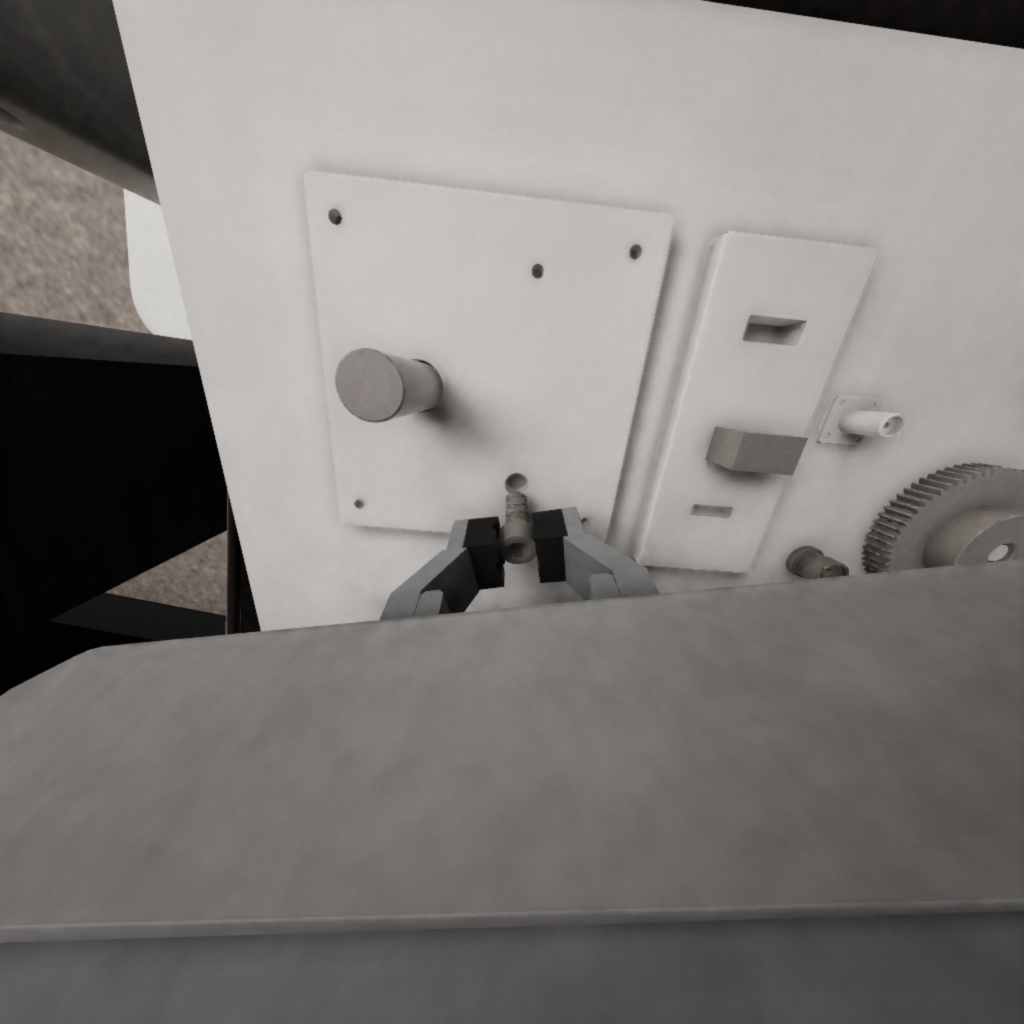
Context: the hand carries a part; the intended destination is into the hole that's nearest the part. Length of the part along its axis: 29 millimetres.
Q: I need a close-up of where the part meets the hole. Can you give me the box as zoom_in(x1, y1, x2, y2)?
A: zoom_in(460, 460, 570, 570)
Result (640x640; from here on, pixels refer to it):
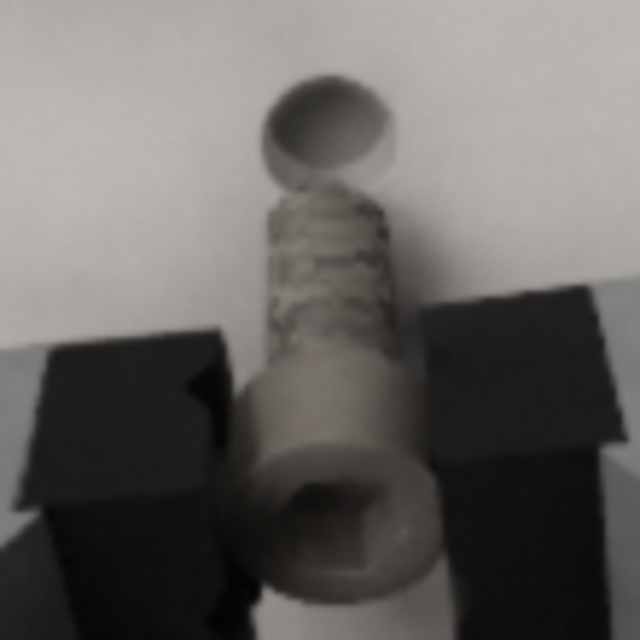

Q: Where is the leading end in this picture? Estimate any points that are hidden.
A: [327, 229]

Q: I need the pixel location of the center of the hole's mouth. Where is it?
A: [329, 143]

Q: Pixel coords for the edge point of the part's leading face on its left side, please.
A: [265, 233]

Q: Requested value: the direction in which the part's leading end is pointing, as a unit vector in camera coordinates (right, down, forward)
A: [-0.01, -0.60, 0.80]

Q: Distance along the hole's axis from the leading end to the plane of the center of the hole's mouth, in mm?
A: 3 mm

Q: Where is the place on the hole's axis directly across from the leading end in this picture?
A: [330, 154]

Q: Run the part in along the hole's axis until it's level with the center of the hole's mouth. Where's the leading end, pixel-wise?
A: [326, 217]

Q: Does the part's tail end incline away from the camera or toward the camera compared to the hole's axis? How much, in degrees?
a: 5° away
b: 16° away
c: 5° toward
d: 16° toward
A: b

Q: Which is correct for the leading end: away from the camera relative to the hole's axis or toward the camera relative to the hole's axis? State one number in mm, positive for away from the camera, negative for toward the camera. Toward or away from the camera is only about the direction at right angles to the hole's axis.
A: 5

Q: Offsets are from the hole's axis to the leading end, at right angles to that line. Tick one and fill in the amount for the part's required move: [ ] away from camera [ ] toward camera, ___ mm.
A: Toward camera, 5 mm
